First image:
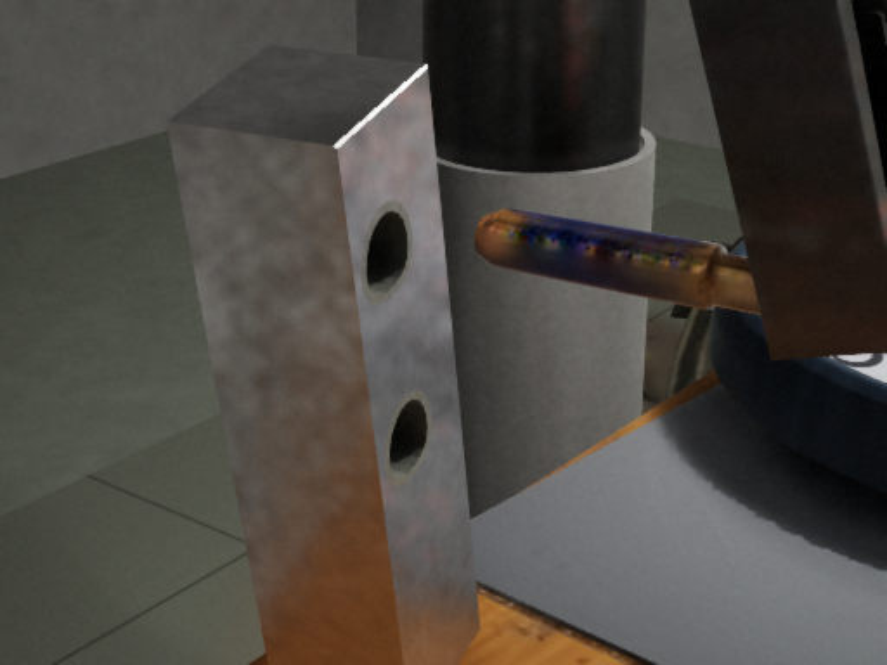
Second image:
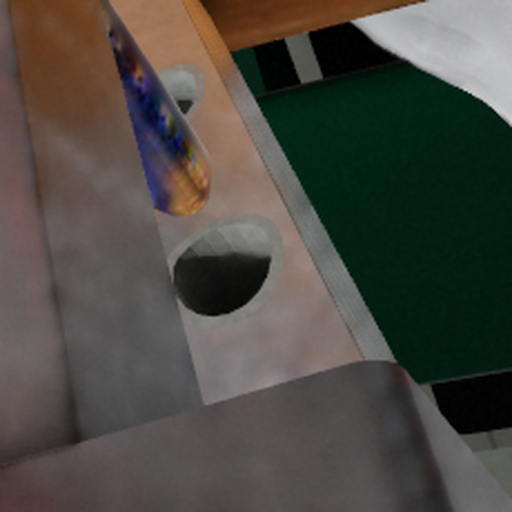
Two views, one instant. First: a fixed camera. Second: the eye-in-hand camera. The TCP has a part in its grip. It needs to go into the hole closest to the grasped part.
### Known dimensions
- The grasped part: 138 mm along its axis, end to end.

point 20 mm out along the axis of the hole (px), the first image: (477, 270)
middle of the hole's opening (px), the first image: (387, 255)
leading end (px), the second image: (186, 196)
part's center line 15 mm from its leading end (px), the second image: (137, 121)
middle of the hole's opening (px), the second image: (220, 266)
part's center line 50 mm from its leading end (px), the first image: (734, 284)

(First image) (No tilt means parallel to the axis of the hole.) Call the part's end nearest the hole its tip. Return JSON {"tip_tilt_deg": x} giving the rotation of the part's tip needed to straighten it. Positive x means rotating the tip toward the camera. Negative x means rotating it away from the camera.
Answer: {"tip_tilt_deg": 3}

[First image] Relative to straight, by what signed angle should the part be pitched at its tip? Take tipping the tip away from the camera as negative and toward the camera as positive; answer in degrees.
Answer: +3°
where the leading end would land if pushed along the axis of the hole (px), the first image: (371, 217)
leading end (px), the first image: (483, 235)
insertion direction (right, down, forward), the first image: [-0.90, -0.17, 0.41]

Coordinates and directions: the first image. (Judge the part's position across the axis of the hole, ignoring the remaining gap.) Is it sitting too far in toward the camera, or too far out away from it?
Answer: Too far in toward the camera

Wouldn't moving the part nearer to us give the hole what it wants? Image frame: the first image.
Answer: No

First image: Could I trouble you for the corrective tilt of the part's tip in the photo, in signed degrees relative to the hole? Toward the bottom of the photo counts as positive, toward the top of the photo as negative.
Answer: +2°

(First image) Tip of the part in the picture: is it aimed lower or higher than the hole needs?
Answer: higher
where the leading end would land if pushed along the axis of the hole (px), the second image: (267, 305)
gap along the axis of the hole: 24 mm
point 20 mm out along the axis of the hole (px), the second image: (157, 182)
